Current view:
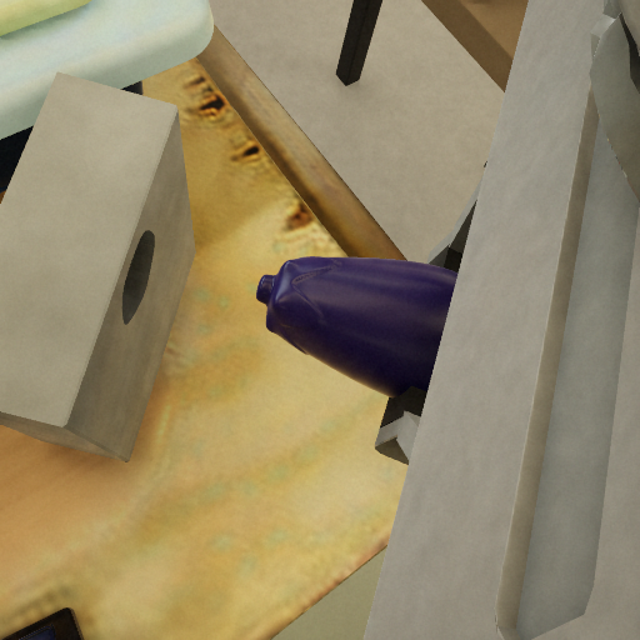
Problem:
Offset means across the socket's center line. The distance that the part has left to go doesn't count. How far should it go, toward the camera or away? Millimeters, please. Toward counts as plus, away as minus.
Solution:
-10.7 mm
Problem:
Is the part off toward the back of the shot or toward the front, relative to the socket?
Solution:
Toward the front
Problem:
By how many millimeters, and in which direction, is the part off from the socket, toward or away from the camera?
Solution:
10.7 mm toward the camera
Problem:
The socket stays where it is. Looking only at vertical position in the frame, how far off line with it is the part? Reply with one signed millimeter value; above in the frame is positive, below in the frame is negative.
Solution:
+5.4 mm
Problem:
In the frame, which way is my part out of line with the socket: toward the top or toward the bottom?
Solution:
top
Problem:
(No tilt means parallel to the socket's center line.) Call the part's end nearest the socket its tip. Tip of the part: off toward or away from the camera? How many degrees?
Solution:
Toward, 2°
